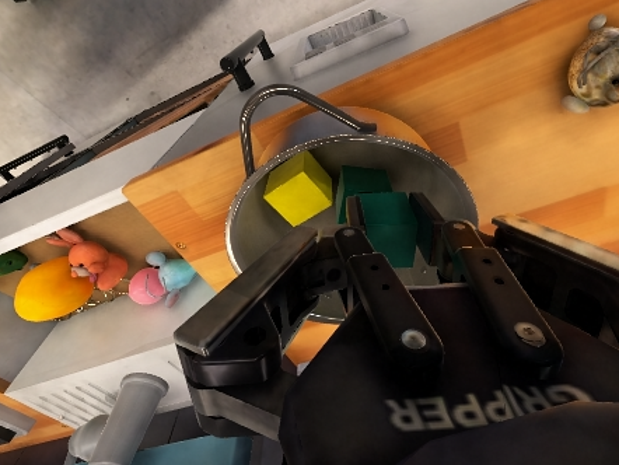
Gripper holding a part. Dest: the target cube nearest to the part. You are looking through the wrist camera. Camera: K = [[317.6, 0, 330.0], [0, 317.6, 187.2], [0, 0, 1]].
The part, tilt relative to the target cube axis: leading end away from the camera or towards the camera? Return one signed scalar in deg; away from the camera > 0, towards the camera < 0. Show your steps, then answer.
If it were straight, the part would be seen about 39° from end-on
It's seen about 37° from end-on
Its back end leans 39 - 37 = 2° towards the camera, so its leading end points away from the camera
=> 2
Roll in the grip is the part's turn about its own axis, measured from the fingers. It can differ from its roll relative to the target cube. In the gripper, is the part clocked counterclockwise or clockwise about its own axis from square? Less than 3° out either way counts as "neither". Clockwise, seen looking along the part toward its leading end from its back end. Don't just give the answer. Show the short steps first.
Across its leading end, its midline runs from [352, 214] to [403, 212]
Square in the fingers, that would run from [352, 215] to [403, 212]
So it's rolled about 1° clockwise
=> neither
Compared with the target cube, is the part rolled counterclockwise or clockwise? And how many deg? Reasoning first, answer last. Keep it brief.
Across its leading end, its midline runs from [352, 214] to [403, 212]
Matched to the target cube, that would run from [353, 211] to [402, 216]
So it's rolled about 9° counterclockwise
=> counterclockwise, 9°
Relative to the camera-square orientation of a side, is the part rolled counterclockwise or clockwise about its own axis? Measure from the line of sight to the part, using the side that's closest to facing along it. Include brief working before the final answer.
Across its leading end, its midline runs from [352, 214] to [403, 212]
Square to the camera, that would run from [353, 220] to [402, 207]
So it's rolled about 17° clockwise
=> clockwise
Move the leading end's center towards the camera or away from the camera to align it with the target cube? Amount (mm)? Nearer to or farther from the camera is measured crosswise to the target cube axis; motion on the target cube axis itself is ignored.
away, 0.6 mm
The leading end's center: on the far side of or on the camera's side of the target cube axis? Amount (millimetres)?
camera's side, 0.6 mm
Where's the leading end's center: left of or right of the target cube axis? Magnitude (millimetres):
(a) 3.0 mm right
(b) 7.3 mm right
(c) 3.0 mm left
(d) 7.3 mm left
b
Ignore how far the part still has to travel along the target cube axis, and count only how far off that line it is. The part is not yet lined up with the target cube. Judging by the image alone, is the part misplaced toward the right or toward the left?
Toward the right
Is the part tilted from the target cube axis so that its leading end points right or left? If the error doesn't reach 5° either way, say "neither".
neither
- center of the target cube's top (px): [364, 212]
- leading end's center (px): [377, 213]
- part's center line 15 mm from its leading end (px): [382, 230]
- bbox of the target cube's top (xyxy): [336, 189, 395, 233]
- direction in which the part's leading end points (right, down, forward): [-0.04, -0.51, 0.86]
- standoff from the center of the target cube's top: 4.4 mm
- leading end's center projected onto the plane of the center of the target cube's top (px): [376, 209]
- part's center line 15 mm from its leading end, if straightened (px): [381, 230]
